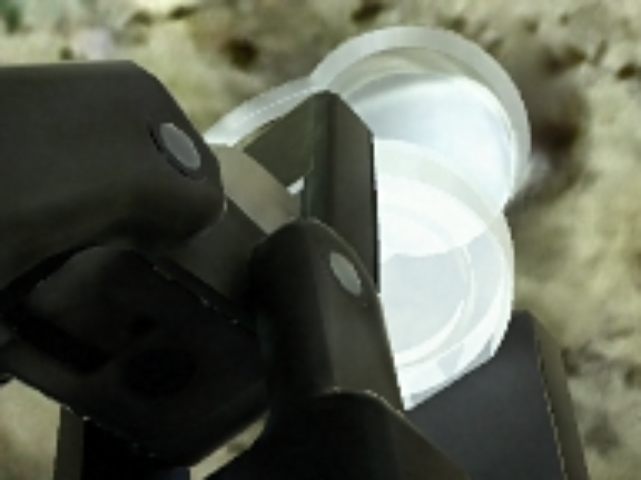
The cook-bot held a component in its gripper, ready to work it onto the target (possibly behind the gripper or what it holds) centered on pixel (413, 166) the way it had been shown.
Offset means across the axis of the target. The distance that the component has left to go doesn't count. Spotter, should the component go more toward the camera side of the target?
Yes
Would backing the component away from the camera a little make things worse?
Yes
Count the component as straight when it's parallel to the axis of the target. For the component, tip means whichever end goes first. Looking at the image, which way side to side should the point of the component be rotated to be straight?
Left
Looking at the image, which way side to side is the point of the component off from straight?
Right
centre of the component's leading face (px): (373, 263)
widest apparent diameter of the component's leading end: 279 px
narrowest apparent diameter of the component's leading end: 239 px
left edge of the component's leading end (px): (234, 273)
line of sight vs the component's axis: 31°
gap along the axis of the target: 2.2 cm
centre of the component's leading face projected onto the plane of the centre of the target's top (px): (367, 180)
